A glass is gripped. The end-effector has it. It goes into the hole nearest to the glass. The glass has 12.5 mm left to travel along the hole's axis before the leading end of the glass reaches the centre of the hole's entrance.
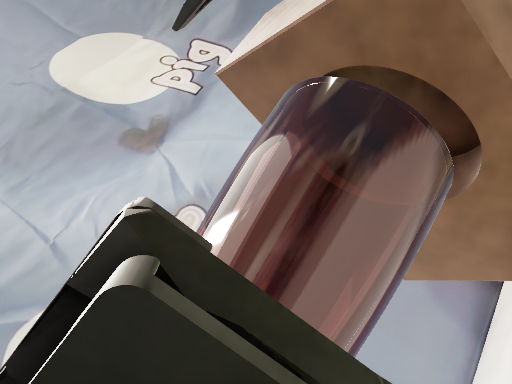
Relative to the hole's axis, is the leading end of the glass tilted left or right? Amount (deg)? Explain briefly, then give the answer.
Leading end at (359, 149)
50 mm back along its center line: (301, 246)
If it were straight, that would be at (305, 244)
The difference has a component of 2.8 px left
At about 2.76 px/mm, that's 2.8 / 2.76 = 1.0 mm
Its rear end leans asin(1.0 / 50) = 1° that way, so its leading end points right
So: Right, 1 degree
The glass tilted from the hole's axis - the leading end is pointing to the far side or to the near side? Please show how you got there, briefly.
If it were straight, the glass would be seen about 51° from end-on
It's seen about 55° from end-on
Its rear end leans 55 - 51 = 4° to the far side, so its leading end points to the near side
So: Near side
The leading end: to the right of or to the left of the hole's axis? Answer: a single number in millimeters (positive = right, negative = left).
-7.5
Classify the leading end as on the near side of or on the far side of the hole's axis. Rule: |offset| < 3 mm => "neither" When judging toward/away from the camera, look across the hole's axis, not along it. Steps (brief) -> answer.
Leading end at (359, 149), hole at (384, 141)
Gap along the axis ≈ 12.5 mm
Pushed straight in, it lands at (371, 128)
Its miss has a component of 6.0 px to the near side
Scale that way ≈ 1.58 px/mm
Offset = 6.0 / 1.58 = 3.8 mm
So: Near side
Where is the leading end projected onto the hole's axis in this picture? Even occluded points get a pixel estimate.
(373, 162)
